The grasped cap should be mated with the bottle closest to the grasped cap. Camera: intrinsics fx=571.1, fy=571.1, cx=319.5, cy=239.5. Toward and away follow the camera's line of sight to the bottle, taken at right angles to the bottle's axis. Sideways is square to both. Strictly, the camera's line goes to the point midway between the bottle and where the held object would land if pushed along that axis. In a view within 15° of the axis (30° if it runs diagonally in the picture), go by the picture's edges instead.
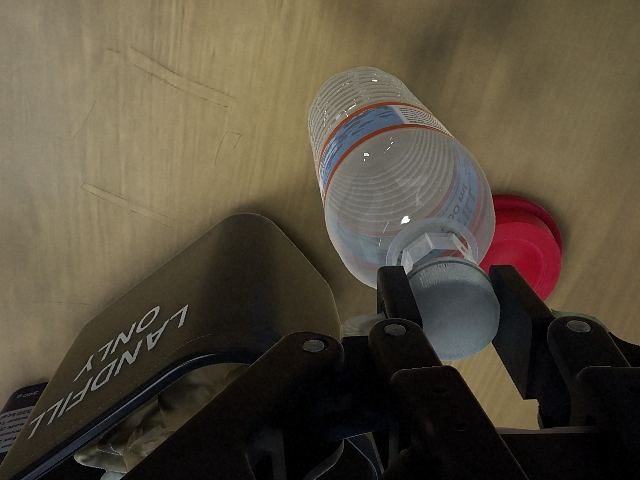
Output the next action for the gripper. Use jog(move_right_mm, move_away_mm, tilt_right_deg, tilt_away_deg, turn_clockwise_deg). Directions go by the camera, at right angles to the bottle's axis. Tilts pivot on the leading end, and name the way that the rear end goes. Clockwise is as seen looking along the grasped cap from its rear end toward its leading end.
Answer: jog(2.3, 0.0, 4, 4, 0)
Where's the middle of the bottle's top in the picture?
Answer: (440, 276)
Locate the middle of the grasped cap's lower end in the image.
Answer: (443, 299)
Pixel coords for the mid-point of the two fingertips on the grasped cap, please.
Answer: (443, 295)
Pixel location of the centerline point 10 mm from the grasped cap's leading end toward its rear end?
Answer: (450, 318)
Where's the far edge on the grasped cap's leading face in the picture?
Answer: (461, 335)
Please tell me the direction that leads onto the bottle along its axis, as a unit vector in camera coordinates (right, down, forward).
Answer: [-0.07, -0.45, 0.89]
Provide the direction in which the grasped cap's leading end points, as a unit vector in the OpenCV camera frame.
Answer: [0.01, -0.43, 0.90]
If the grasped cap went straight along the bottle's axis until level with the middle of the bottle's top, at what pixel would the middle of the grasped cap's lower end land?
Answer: (434, 279)
